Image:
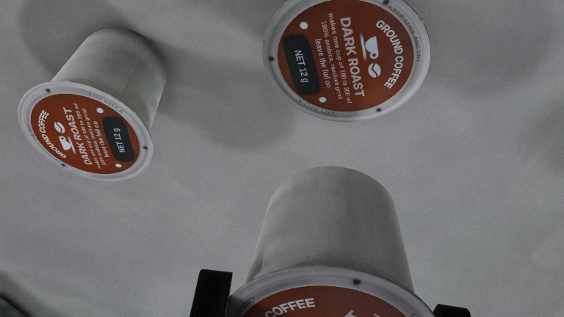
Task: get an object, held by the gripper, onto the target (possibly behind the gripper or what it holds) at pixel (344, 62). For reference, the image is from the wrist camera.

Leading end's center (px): (331, 216)
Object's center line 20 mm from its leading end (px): (329, 267)
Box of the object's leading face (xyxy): [267, 163, 396, 262]
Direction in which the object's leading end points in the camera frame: [0.10, -0.57, 0.81]
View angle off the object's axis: 41°
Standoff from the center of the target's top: 38.0 mm
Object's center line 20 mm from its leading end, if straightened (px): (326, 275)
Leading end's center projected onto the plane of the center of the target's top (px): (338, 127)
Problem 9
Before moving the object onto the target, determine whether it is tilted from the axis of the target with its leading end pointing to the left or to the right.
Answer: Left
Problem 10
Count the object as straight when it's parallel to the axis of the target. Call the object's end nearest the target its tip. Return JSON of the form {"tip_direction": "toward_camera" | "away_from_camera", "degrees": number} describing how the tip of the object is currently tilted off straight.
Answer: {"tip_direction": "away_from_camera", "degrees": 11}
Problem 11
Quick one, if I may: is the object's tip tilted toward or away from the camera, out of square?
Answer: Away
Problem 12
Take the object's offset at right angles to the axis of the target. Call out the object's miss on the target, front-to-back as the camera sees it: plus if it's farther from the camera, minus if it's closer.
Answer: +26.9 mm
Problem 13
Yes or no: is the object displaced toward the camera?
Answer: No
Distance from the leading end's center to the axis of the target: 26.9 mm
